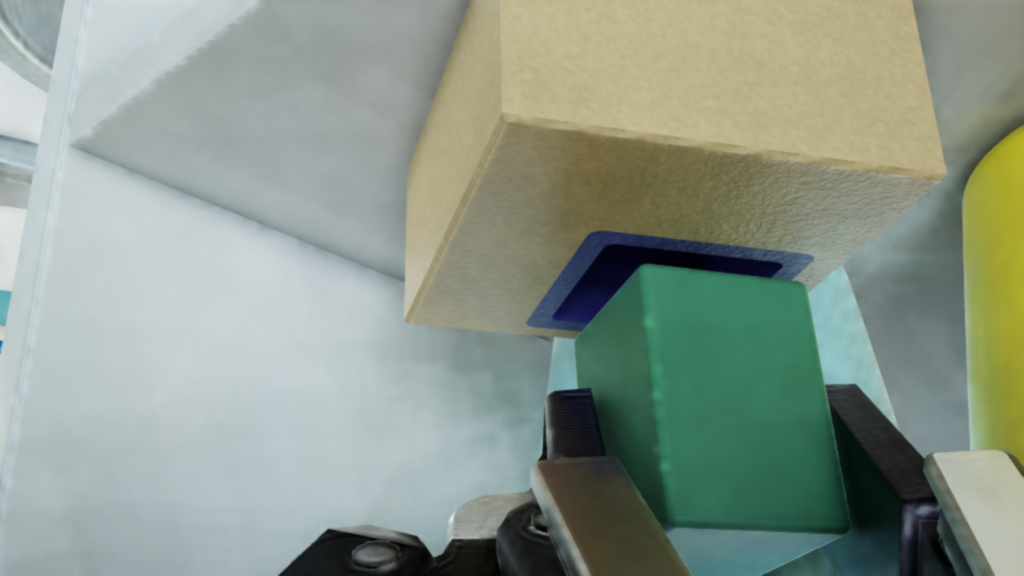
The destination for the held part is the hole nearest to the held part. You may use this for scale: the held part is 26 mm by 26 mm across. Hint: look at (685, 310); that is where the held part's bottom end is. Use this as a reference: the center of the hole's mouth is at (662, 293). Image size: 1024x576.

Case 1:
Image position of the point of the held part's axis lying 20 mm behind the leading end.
(702, 440)

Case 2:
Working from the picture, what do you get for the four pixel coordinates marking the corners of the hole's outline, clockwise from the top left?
(607, 243), (786, 263), (708, 335), (549, 319)

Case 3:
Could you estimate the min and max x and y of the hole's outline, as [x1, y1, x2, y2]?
[549, 243, 786, 335]

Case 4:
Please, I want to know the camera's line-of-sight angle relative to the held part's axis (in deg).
65

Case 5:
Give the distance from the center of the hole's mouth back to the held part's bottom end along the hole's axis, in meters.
0.0031

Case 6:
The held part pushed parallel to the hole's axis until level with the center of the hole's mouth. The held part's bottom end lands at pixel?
(683, 291)

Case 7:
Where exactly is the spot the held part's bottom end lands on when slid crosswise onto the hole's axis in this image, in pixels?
(663, 312)

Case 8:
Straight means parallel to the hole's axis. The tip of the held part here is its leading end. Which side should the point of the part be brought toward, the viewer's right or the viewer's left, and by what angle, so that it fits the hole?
The viewer's right, 2°

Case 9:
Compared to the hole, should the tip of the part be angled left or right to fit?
Right.

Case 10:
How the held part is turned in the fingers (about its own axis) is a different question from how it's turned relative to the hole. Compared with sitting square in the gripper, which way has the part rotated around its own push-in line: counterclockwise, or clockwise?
It has rotated clockwise, by 18 degrees.

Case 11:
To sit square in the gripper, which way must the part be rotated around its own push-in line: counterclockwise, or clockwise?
It must be rotated counterclockwise, by 18 degrees.

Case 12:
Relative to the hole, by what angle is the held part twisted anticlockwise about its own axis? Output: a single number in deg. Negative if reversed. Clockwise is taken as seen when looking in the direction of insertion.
-3

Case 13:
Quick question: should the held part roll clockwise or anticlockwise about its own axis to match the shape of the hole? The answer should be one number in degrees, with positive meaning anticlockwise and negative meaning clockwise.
+3

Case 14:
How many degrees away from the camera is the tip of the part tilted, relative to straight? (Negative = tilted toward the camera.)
2°

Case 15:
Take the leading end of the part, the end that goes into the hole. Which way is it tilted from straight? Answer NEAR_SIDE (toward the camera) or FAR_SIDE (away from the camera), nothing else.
FAR_SIDE
